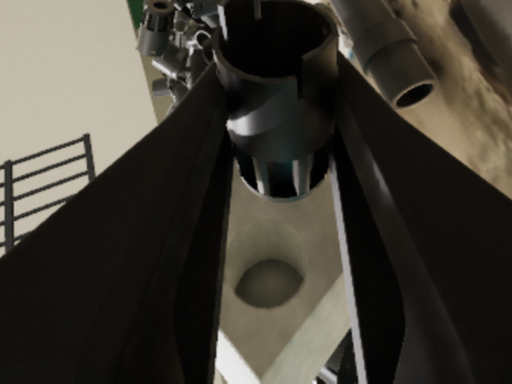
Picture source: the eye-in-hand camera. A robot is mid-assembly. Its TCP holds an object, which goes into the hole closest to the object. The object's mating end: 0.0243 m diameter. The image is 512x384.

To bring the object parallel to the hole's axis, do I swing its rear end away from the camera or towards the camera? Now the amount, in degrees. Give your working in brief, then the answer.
Leading end at x=283, y=159
30 mm back along its center line: x=277, y=66
If it were straight, that would be at x=276, y=66
The difference has a component of 0.0 px towards the camera
At about 3.6 px/mm, that's 0.0 / 3.6 = 0.0 mm
Its rear end leans asin(0.0 / 30) = 0° that way
So: 0 degrees

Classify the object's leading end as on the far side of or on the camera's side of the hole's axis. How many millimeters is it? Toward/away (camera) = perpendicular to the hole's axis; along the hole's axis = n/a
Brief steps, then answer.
Leading end at x=283, y=159, hole at x=266, y=260
Gap along the axis ≈ 56.1 mm
Pushed straight in, it lands at x=292, y=279
Its miss has a component of 22.2 px towards the camera
Scale that way ≈ 3.65 px/mm
Offset = 22.2 / 3.65 = 6.1 mm
So: camera's side, 6.1 mm

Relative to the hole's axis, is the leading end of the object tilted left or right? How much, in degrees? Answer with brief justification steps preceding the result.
Leading end at x=283, y=159
30 mm back along its center line: x=277, y=66
If it were straight, that would be at x=276, y=66
The difference has a component of 0.7 px right
At about 4.92 px/mm, that's 0.7 / 4.92 = 0.1 mm
Its rear end leans asin(0.1 / 30) = 0° that way
So: 0 degrees

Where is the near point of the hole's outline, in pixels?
x=269, y=308

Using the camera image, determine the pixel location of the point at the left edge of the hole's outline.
x=224, y=265

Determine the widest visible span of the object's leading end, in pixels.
92 px

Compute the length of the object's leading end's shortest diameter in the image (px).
82 px

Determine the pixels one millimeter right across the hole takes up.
3.3
